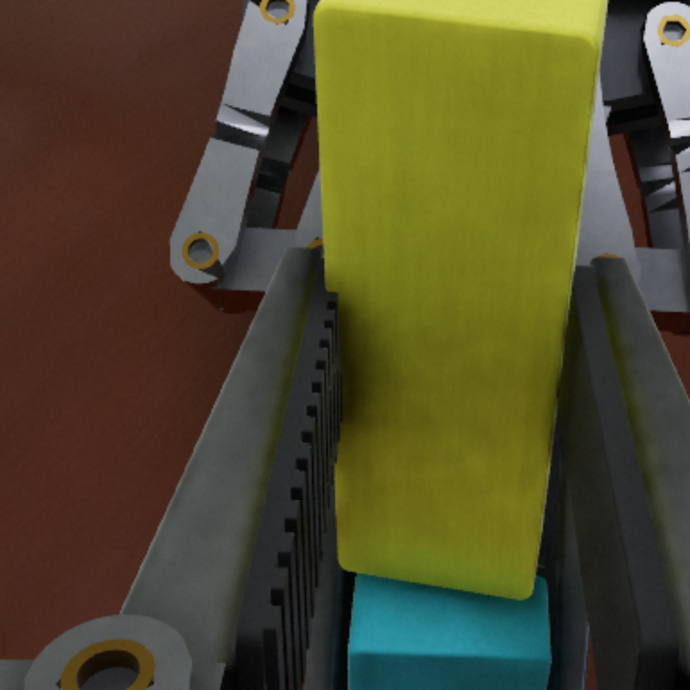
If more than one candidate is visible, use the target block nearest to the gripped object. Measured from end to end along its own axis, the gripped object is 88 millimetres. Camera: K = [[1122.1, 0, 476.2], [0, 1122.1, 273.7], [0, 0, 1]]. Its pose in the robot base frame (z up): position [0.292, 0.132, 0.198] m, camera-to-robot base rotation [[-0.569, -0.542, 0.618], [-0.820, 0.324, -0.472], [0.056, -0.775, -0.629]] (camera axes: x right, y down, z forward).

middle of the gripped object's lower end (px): (442, 551)
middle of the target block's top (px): (450, 610)
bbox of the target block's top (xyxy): [347, 565, 551, 659]
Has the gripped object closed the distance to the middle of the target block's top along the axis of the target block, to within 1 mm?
yes
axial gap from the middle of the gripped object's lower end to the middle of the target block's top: 1 mm
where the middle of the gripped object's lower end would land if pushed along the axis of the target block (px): (441, 554)
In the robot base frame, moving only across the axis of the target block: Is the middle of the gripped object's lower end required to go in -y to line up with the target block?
no
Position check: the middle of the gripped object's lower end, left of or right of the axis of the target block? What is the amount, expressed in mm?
2 mm left
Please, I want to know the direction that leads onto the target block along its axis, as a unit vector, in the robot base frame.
[0.00, 0.00, -1.00]
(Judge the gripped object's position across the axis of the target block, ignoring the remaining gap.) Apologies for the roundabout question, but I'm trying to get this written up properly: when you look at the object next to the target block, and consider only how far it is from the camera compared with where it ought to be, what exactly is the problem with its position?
It's too far from the camera
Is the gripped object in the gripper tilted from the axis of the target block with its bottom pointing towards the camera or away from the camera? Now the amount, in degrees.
1.5° towards
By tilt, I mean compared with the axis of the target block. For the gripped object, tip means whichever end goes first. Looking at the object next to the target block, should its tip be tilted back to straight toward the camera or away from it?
Its tip should be tilted back away from the camera.
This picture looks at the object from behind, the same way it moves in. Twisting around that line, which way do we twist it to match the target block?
Counterclockwise.
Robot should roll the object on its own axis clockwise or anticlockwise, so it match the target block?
anticlockwise
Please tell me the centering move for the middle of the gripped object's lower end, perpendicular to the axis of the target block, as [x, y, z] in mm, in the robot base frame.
[-8.8, 4.2, 0.0]
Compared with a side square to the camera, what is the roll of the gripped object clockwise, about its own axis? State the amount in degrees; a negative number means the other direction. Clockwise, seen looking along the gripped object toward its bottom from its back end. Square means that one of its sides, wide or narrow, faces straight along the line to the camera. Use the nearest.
9.0
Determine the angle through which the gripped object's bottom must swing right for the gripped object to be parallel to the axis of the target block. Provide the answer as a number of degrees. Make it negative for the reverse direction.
-0.6
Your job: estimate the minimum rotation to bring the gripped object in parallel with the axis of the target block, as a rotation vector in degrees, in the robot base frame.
[0, -2, 0]
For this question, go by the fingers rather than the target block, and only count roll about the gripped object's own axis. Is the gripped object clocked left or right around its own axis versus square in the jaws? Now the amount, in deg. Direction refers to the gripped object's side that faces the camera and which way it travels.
10.2° left
